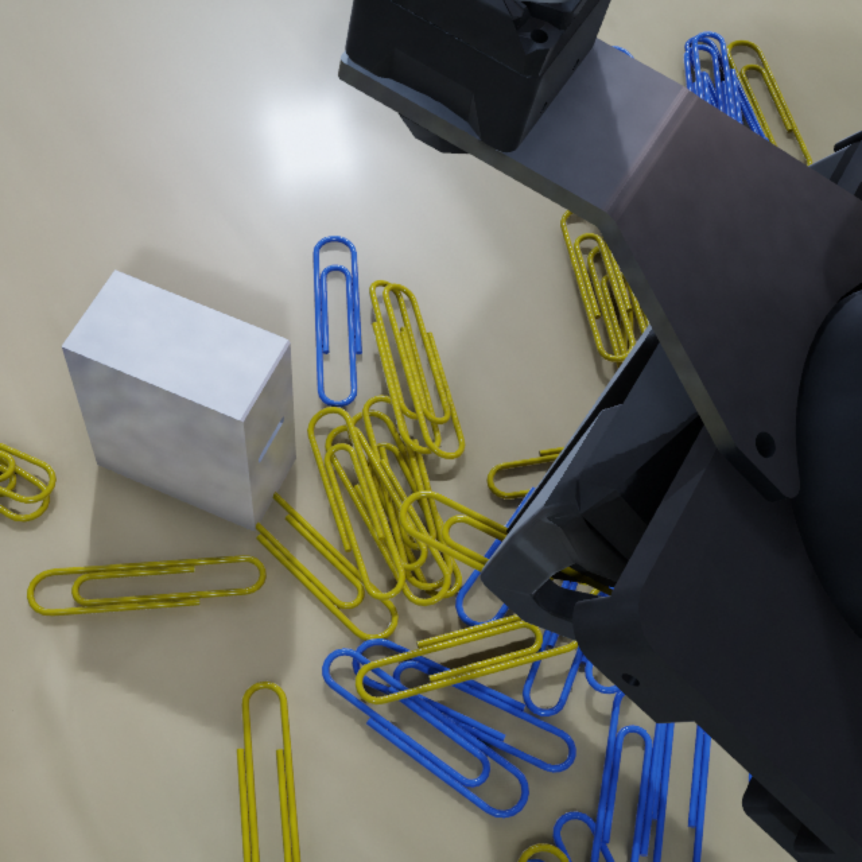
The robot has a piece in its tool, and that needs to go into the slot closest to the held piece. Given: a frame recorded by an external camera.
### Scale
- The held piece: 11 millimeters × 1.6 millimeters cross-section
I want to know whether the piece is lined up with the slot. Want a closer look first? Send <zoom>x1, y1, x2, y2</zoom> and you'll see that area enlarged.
<zoom>170, 330, 550, 710</zoom>
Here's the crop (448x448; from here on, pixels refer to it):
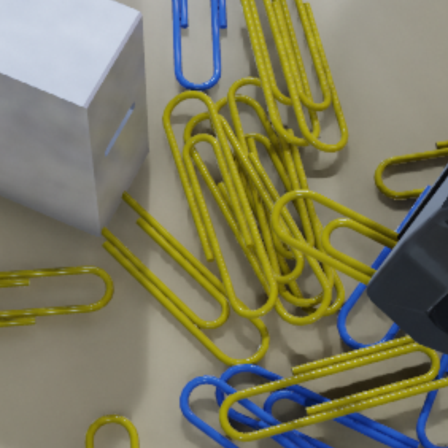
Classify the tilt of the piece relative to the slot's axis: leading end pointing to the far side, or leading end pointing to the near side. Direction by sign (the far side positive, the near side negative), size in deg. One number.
2.9
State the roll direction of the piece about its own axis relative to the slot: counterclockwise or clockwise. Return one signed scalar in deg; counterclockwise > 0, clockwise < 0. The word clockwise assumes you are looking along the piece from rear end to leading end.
3.3
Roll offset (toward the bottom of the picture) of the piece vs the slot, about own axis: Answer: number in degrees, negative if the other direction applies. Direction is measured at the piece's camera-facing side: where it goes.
3.3
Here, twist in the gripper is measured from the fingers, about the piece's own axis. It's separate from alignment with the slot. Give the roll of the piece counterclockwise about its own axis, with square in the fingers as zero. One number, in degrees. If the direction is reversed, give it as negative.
5.2
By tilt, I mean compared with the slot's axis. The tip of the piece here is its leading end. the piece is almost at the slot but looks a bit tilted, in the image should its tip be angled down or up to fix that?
its tip should be angled down.
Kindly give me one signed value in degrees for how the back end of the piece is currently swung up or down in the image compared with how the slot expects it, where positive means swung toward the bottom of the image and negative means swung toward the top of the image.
+4.1°
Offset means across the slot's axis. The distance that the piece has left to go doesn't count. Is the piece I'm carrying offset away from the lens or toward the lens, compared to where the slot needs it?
It's offset toward the lens.
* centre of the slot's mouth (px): (120, 128)
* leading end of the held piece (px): (274, 204)
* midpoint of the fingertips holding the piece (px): (410, 286)
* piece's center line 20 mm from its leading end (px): (378, 257)
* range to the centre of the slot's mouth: 29.4 cm
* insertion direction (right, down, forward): [-0.92, -0.37, 0.16]
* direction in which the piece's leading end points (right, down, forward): [-0.88, -0.43, 0.21]
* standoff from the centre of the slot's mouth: 31.5 mm
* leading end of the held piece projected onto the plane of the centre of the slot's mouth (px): (108, 135)
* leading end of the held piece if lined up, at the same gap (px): (283, 196)
